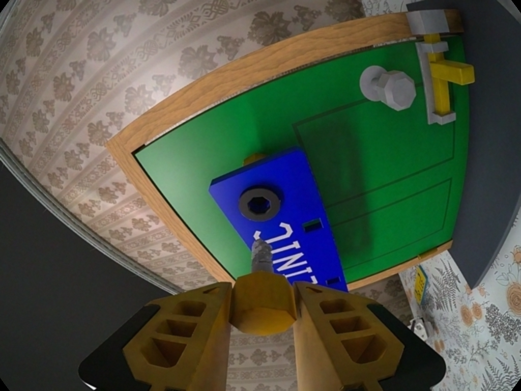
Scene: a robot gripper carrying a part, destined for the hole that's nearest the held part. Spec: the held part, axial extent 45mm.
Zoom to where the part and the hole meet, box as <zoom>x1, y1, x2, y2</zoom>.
<zoom>200, 170, 340, 310</zoom>
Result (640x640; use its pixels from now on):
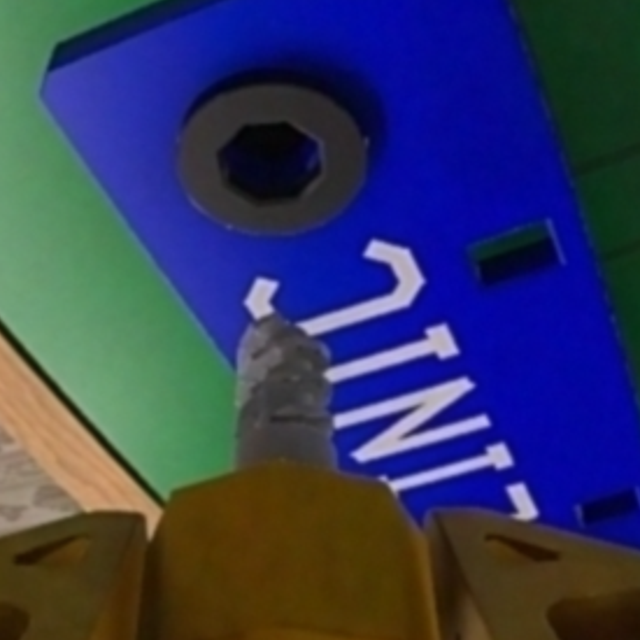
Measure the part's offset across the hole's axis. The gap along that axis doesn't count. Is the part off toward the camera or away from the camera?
away from the camera
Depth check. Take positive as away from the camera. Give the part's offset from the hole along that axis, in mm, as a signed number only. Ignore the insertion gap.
+8.2
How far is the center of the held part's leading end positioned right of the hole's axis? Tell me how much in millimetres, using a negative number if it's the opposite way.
1.4
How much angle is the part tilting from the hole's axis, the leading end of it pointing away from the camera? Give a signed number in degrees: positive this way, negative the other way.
5
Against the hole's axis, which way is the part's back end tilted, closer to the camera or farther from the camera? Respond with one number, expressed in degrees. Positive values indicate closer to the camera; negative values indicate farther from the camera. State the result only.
5
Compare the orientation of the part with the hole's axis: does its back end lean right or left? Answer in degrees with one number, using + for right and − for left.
0
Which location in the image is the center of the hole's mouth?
(271, 164)
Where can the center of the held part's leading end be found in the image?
(283, 340)
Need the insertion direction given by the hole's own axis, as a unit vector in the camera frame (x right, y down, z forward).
[0.00, -0.57, 0.82]
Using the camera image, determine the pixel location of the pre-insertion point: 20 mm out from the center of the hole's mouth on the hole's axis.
(270, 277)
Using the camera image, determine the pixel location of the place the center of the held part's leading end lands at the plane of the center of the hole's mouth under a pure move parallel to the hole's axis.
(282, 214)
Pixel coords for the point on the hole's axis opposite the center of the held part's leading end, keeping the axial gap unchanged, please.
(270, 289)
